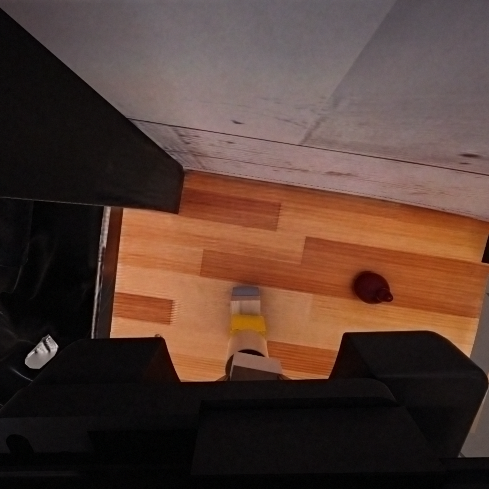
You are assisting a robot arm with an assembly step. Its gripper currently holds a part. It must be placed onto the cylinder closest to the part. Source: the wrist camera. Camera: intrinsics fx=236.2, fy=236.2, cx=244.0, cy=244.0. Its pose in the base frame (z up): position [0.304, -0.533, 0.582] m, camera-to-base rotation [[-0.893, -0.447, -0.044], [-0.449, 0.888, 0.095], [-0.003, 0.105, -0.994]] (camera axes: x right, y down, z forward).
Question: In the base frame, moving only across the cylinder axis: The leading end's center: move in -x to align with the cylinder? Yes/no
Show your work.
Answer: Move right ≈ -3.2 mm, along [-0.88, -0.48, 0.00]
Move away from the camera ≈ -0.5 mm, along [-0.48, 0.88, 0.00]
x: -3.2 × -0.88 + -0.5 × -0.48 = 3.1 mm
Final answer: No
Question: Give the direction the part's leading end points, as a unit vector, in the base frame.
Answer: [0.00, -0.01, -1.00]
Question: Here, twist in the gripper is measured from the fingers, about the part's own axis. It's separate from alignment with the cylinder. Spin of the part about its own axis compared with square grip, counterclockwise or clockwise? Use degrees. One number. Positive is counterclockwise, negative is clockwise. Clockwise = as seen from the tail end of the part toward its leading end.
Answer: -13
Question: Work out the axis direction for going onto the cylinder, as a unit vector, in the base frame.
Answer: [0.00, 0.00, -1.00]
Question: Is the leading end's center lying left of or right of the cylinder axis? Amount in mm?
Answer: 3.2 mm right
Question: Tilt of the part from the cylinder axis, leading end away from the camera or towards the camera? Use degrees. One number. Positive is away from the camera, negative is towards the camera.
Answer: 0
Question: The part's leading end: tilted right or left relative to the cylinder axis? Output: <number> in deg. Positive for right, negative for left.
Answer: 0
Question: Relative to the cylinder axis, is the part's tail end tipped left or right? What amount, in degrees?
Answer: 0°
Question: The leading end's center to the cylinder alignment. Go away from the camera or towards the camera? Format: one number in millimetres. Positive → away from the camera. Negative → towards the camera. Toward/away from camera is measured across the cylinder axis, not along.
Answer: -0.5
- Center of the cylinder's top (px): (247, 370)
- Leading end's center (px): (252, 376)
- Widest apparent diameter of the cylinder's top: 46 px
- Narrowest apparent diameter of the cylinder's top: 43 px
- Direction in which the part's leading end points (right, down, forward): [0.01, -0.11, 0.99]
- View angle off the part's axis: 35°
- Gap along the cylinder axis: 5.1 mm
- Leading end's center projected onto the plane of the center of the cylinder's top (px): (252, 371)
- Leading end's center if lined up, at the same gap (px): (247, 375)
